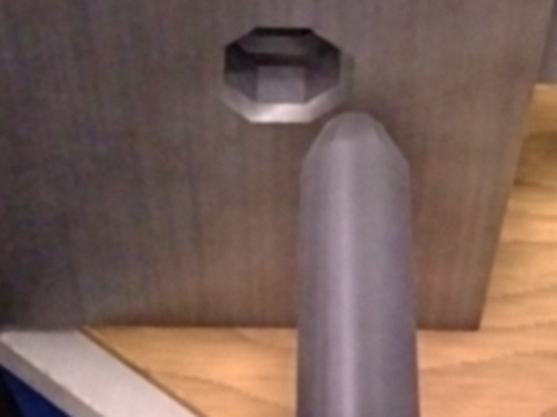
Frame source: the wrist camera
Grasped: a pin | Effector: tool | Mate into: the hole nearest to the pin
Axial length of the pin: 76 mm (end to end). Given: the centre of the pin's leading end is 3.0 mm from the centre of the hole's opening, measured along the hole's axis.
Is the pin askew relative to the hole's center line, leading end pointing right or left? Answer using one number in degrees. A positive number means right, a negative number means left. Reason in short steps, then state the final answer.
Leading end at [353, 128]
20 mm back along its center line: [356, 340]
If it were straight, that would be at [356, 354]
The difference has a component of 1.2 px left
At about 14.5 px/mm, that's 1.2 / 14.5 = 0.1 mm
Its rear end leans asin(0.1 / 20) = 0° that way
So: 0
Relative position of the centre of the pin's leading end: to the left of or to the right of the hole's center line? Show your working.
Leading end at [353, 128], hole at [282, 75]
Gap along the axis ≈ 3.0 mm
Pushed straight in, it lands at [353, 99]
Its miss has a component of 70.8 px right
Scale that way ≈ 12.73 px/mm
Offset = 70.8 / 12.73 = 5.6 mm
So: right
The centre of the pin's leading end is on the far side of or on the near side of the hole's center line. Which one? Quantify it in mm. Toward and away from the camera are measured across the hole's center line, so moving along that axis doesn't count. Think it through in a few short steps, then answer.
Leading end at [353, 128], hole at [282, 75]
Gap along the axis ≈ 3.0 mm
Pushed straight in, it lands at [353, 99]
Its miss has a component of 24.2 px to the far side
Scale that way ≈ 8.2 px/mm
Offset = 24.2 / 8.2 = 3.0 mm
So: 3.0 mm to the far side
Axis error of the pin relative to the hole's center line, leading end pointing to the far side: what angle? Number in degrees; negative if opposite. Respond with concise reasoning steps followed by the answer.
Leading end at [353, 128]
20 mm back along its center line: [356, 340]
If it were straight, that would be at [356, 354]
The difference has a component of 12.9 px to the near side
At about 7.43 px/mm, that's 12.9 / 7.43 = 1.7 mm
Its rear end leans asin(1.7 / 20) = 5° that way, so its leading end points to the far side
So: 5
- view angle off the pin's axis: 47 degrees
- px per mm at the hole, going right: 12.9
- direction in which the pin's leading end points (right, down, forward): [-0.01, -0.70, 0.71]
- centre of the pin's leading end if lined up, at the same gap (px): [281, 104]
